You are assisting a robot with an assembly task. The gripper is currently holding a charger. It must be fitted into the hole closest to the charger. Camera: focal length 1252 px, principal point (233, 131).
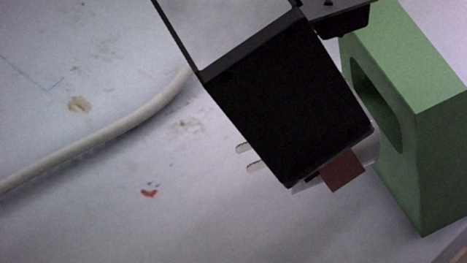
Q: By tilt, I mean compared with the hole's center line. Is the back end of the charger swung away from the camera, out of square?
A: No

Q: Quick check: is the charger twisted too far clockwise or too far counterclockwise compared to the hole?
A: clockwise

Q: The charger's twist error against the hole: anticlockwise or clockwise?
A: The twist error is clockwise.

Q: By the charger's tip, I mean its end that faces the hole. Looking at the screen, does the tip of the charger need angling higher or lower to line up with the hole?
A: Higher

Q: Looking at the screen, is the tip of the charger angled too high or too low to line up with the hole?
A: Too low

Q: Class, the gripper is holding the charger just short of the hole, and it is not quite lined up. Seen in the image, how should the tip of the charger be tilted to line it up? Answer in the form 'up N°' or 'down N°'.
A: up 4°
